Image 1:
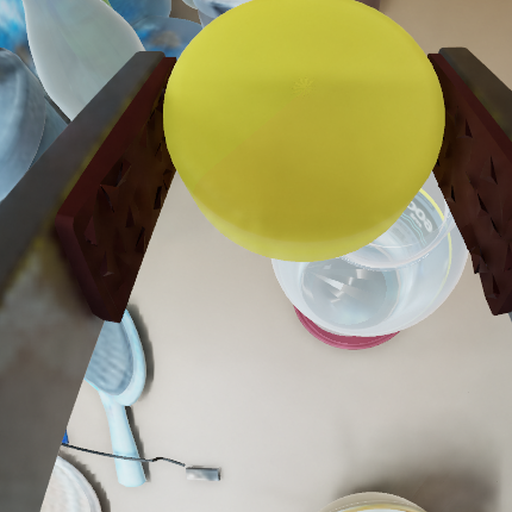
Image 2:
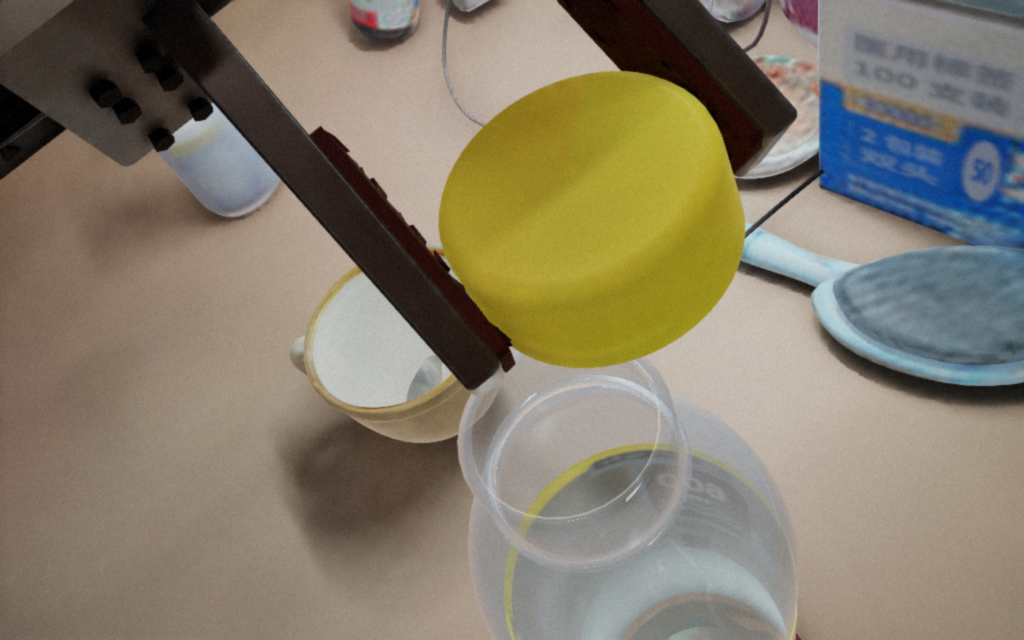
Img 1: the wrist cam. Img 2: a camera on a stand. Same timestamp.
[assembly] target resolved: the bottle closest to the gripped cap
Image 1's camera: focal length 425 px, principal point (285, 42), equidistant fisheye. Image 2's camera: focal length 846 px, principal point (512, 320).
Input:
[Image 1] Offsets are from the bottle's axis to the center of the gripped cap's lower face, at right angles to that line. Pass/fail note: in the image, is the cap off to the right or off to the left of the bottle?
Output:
Off to the left
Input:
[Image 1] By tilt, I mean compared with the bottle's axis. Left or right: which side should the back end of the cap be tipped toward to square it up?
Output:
Left
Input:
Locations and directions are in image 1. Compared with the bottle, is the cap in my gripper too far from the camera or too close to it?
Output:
It's too close to the camera.
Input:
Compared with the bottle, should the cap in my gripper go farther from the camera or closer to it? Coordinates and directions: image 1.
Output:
It should go farther from the camera.
